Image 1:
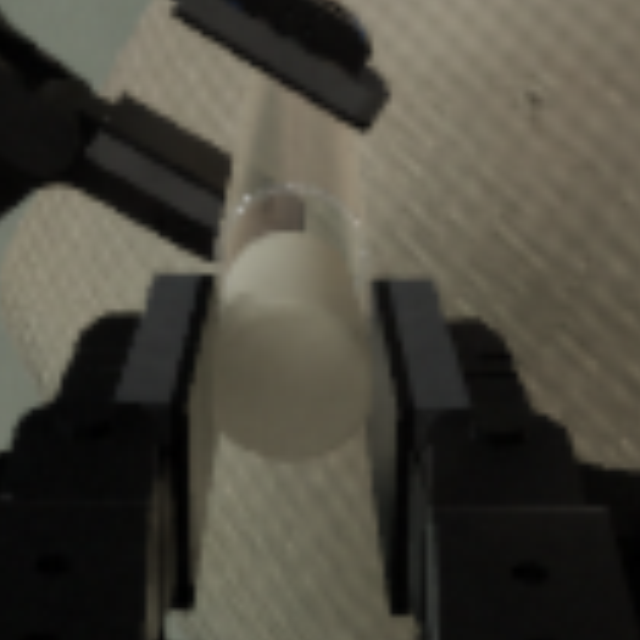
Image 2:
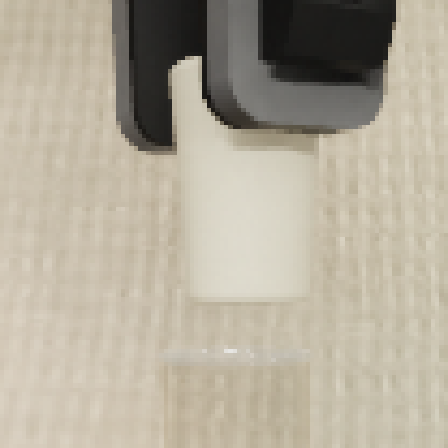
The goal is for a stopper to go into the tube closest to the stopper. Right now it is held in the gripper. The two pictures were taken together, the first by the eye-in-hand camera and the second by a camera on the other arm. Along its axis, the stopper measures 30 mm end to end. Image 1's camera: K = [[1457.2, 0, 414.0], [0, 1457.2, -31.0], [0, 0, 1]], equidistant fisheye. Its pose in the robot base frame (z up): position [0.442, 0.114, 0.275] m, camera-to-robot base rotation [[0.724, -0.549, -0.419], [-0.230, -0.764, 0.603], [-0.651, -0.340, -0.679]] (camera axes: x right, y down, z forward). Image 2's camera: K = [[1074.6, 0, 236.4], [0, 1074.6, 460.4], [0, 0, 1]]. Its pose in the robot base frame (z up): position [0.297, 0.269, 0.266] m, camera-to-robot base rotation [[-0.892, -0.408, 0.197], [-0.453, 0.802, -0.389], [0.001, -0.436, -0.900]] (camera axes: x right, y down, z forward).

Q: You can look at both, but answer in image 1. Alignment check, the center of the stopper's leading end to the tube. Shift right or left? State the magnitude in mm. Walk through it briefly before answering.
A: Leading end at [290, 289], tube at [292, 258]
Gap along the axis ≈ 6.2 mm
Pushed straight in, it lands at [291, 272]
Its miss has a component of 0.7 px left
Scale that way ≈ 7.61 px/mm
Offset = 0.7 / 7.61 = 0.1 mm
Answer: 0.1 mm right
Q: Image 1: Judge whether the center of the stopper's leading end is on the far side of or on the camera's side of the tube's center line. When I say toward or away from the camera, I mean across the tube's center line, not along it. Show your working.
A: Image 1: leading end at [290, 289], tube at [292, 258]
Image 2: leading end at [248, 303], tube at [235, 351]
Let g be the gap along the axis, d the offset away from image 1's camera, and s the offset to the right in image 1
s ≈ -0.1 mm
In image 1 it looks 4.0 mm out along the axis: 0.34 g + 0.94 d = 4.0
In image 2 it looks 6.3 mm out along the axis: 1.0 g + 0.03 d + 0.06 s = 6.3
Solving: g = 6.2 mm, d = 2.0 mm
Answer: Far side
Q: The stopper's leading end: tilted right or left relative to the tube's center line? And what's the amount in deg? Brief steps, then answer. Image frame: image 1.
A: Leading end at [290, 289]
30 mm back along its center line: [288, 387]
If it were straight, that would be at [285, 387]
The difference has a component of 2.7 px right
At about 9.26 px/mm, that's 2.7 / 9.26 = 0.3 mm
Its rear end leans asin(0.3 / 30) = 1° that way, so its leading end points left
Answer: 1 degree left
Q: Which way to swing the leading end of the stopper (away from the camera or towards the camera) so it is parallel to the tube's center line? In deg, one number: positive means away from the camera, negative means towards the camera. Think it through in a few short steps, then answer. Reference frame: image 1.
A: Leading end at [290, 289]
30 mm back along its center line: [288, 387]
If it were straight, that would be at [285, 387]
The difference has a component of 0.4 px away from the camera
At about 8.3 px/mm, that's 0.4 / 8.3 = 0.0 mm
Its rear end leans asin(0.0 / 30) = 0° that way
Answer: 0
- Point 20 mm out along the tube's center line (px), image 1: [289, 314]
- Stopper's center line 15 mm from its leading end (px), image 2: [247, 186]
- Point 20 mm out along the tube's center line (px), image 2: [233, 195]
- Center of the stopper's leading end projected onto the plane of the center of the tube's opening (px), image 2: [249, 350]
